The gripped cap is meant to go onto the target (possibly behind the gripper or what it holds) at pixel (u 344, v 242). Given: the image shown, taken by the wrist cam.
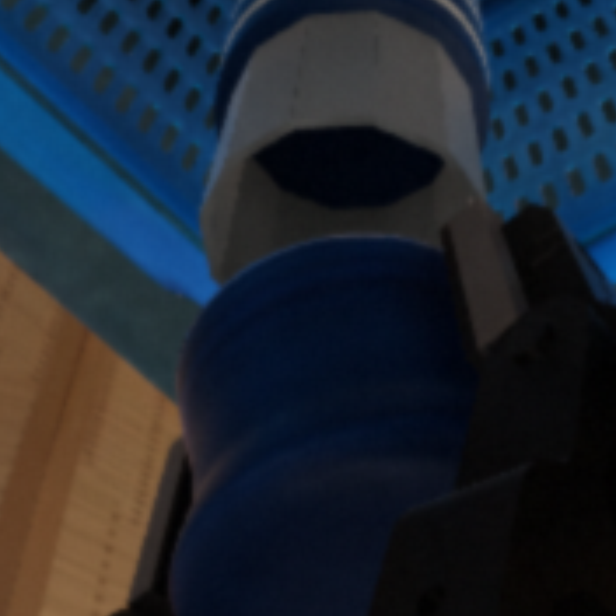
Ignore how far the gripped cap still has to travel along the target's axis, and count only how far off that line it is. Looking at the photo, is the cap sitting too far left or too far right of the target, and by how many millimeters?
Too far right, 1.4 mm
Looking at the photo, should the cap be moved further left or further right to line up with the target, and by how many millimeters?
Further left, 1.4 mm
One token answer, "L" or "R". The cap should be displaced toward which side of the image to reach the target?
L
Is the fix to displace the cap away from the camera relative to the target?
No
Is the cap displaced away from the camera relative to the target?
Yes
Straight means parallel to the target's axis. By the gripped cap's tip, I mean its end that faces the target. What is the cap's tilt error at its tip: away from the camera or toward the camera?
The tip is off by 4.7° away from the camera.
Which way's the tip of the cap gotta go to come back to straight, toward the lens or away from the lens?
Toward
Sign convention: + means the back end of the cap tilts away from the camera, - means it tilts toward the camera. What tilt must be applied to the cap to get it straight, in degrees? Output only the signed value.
+4.7
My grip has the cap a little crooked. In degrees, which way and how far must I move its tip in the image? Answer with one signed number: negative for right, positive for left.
-10.0°
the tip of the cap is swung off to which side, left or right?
left
